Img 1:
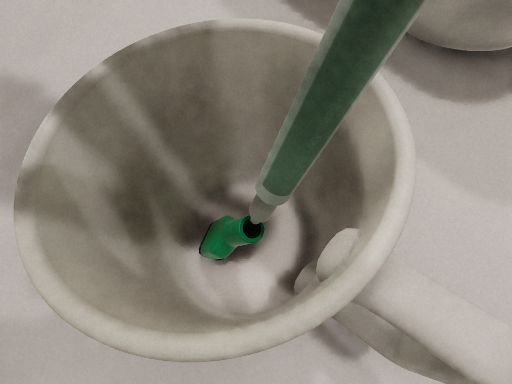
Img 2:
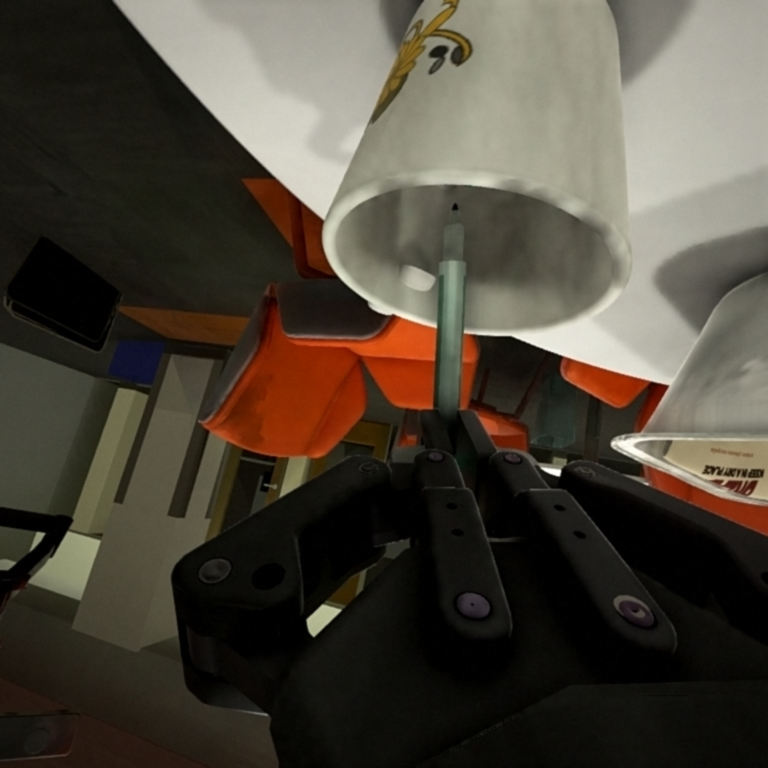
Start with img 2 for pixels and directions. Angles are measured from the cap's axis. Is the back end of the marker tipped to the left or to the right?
right

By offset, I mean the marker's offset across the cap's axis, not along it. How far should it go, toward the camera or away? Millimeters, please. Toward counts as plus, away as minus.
-3 mm

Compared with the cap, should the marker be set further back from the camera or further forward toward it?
Further back

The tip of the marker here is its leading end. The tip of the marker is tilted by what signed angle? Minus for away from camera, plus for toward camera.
-14°
